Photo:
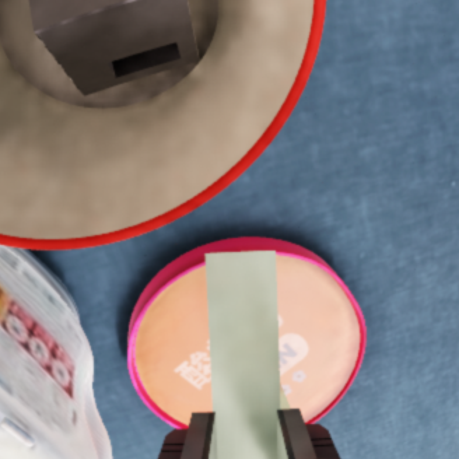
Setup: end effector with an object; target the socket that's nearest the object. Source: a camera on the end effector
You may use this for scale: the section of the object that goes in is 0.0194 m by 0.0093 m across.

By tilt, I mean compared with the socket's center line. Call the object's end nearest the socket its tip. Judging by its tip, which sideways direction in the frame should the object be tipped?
Left
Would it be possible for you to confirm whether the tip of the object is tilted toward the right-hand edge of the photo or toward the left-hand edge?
It is tilted toward the right-hand edge.
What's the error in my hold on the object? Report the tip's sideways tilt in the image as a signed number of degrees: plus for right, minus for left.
13°
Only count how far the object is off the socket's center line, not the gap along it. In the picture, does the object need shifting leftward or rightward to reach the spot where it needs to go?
It needs shifting leftward.
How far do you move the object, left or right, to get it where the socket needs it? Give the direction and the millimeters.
12.3 mm left
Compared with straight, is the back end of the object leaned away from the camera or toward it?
Away from the camera
